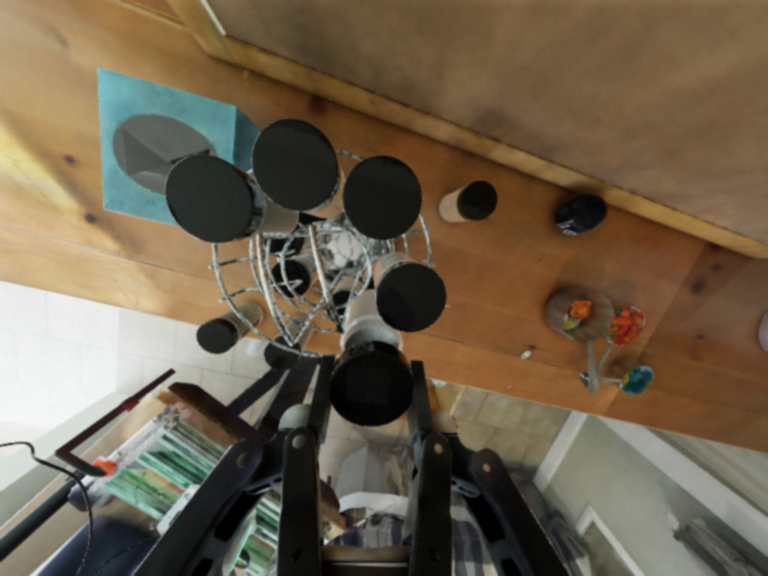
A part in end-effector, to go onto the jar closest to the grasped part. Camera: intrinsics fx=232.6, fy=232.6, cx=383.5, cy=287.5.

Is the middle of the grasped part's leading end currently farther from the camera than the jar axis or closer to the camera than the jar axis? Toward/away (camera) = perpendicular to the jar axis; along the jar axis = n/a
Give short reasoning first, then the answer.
Leading end at [372, 376], jar at [371, 354]
Gap along the axis ≈ 20.9 mm
Pushed straight on, it lands at [371, 356]
Its miss has a component of 2.5 px farther from the camera
Scale that way ≈ 1.39 px/mm
Offset = 2.5 / 1.39 = 1.8 mm
Final answer: farther

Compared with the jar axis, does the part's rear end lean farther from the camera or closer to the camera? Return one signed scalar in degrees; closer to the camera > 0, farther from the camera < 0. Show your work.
Leading end at [372, 376]
10 mm back along its center line: [372, 388]
If it were straight, that would be at [372, 388]
The difference has a component of 0.4 px closer to the camera
At about 1.67 px/mm, that's 0.4 / 1.67 = 0.2 mm
Its rear end leans asin(0.2 / 10) = 1° that way, so its leading end points farther from the camera
Final answer: 1

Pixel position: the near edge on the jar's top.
[371, 325]

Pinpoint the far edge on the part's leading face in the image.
[372, 410]

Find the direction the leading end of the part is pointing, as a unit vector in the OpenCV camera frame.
[-0.05, -0.22, 0.97]

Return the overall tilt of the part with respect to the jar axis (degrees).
1 degree
